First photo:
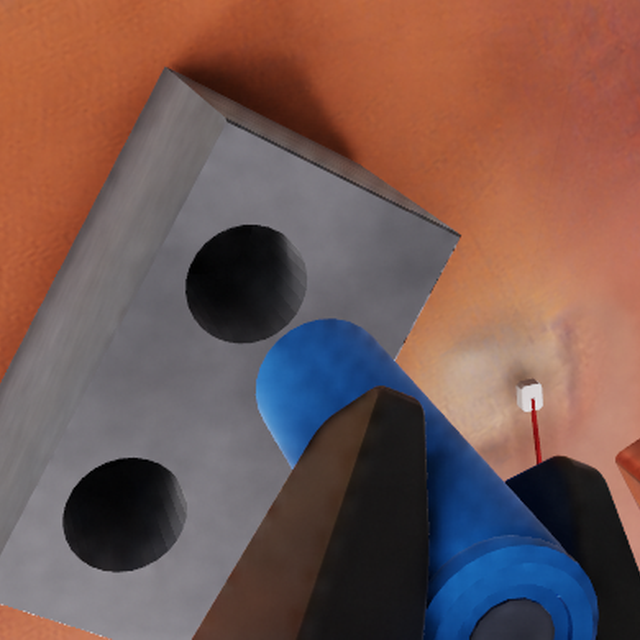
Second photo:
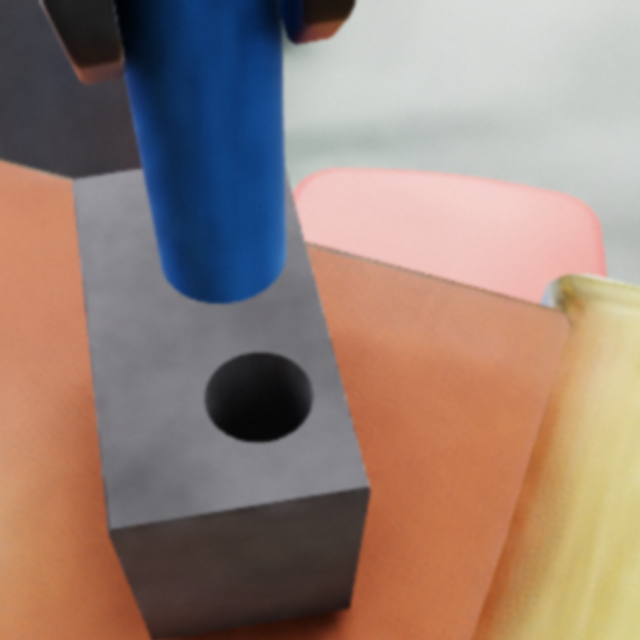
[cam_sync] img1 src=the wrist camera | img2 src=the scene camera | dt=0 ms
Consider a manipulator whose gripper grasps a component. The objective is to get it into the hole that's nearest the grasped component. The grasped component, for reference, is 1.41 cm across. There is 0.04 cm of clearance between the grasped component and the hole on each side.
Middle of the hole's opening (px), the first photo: [247, 284]
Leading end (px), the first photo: [320, 380]
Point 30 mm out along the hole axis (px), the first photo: [312, 370]
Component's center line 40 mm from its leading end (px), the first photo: [461, 572]
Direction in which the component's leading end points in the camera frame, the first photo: [-0.33, -0.23, 0.92]
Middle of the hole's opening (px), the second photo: [258, 396]
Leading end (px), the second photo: [223, 260]
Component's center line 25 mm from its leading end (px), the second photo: [202, 62]
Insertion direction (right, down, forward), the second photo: [0.06, 0.47, 0.88]
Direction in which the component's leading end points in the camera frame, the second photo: [0.07, 0.48, 0.88]
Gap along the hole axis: 26.0 mm
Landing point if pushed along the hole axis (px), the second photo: [235, 390]
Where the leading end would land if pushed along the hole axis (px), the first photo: [262, 305]
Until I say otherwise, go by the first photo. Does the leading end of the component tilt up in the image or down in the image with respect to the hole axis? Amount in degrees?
Up, 1°
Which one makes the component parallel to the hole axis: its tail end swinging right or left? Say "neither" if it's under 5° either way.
neither
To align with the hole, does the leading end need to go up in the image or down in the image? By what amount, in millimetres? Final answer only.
Up, 2.8 mm
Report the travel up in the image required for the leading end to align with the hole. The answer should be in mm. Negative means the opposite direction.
+2.8
